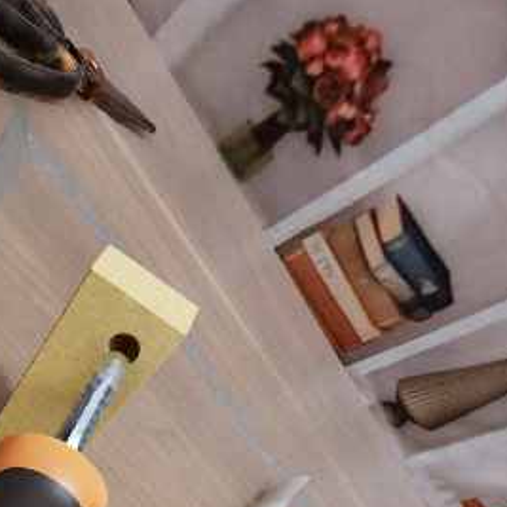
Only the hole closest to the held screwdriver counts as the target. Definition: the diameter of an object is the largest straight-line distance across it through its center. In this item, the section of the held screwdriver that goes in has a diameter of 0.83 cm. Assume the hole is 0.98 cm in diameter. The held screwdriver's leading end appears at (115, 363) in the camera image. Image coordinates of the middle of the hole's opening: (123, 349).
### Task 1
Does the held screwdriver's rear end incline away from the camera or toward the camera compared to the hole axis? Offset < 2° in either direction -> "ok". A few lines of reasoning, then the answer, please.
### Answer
Leading end at (115, 363)
50 mm back along its center line: (45, 482)
If it were straight, that would be at (57, 463)
The difference has a component of 23.8 px away from the camera
At about 3.1 px/mm, that's 23.8 / 3.1 = 7.7 mm
Its rear end leans asin(7.7 / 50) = 9° that way, so its leading end points toward the camera
So: away
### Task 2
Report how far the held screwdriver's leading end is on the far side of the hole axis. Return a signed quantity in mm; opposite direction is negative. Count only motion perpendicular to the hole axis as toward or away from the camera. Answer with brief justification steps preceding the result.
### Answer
Leading end at (115, 363), hole at (123, 349)
Gap along the axis ≈ 5.2 mm
Pushed straight in, it lands at (119, 355)
Its miss has a component of 6.5 px away from the camera
Scale that way ≈ 3.27 px/mm
Offset = 6.5 / 3.27 = 2.0 mm
So: 2.0
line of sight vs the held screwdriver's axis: 39°
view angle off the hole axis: 29°
